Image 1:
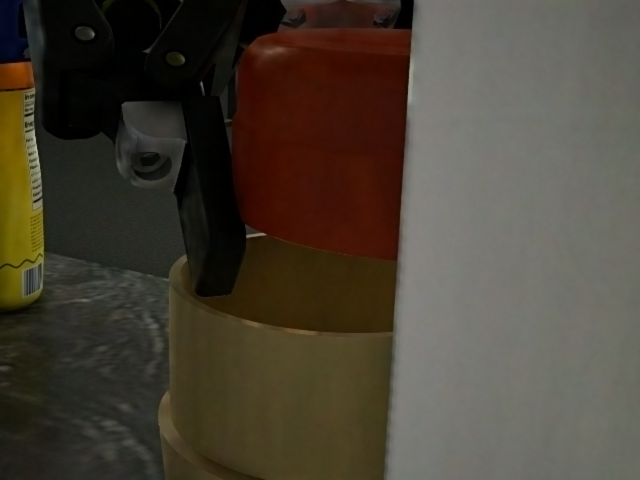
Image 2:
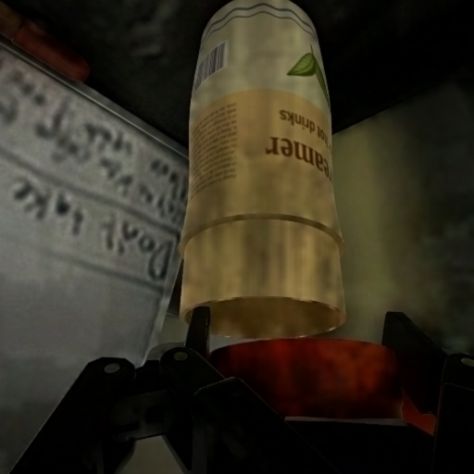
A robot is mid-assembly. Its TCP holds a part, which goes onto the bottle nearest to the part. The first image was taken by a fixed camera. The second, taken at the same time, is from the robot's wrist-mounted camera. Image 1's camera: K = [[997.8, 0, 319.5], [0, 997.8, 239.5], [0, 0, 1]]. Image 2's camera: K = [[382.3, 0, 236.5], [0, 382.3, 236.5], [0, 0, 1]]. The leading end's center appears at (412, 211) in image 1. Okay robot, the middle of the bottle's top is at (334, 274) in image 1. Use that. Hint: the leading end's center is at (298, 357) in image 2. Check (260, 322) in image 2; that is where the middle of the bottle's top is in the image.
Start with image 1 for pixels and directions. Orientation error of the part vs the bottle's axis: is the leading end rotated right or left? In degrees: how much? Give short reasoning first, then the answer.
Leading end at (412, 211)
10 mm back along its center line: (415, 163)
If it were straight, that would be at (415, 163)
The difference has a component of 0.0 px right
At about 4.97 px/mm, that's 0.0 / 4.97 = 0.0 mm
Its back end leans asin(0.0 / 10) = 0° that way
=> 0°
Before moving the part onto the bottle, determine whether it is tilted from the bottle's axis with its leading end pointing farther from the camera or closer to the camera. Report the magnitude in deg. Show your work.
If it were straight, the part would be seen about 76° from end-on
It's seen about 76° from end-on
Its back end leans 76 - 76 = 0°
=> 0°
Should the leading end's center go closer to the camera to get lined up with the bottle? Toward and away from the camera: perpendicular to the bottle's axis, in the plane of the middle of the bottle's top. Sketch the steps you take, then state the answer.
Image 1: leading end at (412, 211), bottle at (334, 274)
Image 2: leading end at (298, 357), bottle at (260, 322)
Let g be the gap along the axis, d the offset away from image 1's camera, and s the offset to the right in image 1
s ≈ 15.3 mm
In image 1 it looks 13.7 mm out along the axis: 0.95 g + 0.31 d - 0.01 s = 13.7
In image 2 it looks 14.1 mm out along the axis: 0.97 g - 0.21 d + 0.12 s = 14.1
Solving: g = 13.4 mm, d = 3.6 mm
=> Yes
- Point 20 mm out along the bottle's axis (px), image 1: (338, 179)
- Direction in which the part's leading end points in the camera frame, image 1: [-0.04, 0.96, 0.27]
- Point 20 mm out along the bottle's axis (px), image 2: (261, 372)
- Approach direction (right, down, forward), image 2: [0.01, -0.89, 0.45]
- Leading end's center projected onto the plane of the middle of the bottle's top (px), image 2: (296, 324)
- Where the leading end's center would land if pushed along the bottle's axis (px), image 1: (408, 273)
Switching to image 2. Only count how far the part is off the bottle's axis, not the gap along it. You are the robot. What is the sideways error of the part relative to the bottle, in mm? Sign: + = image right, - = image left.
+14.9 mm
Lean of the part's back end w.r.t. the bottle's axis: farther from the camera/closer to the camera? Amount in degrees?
0°
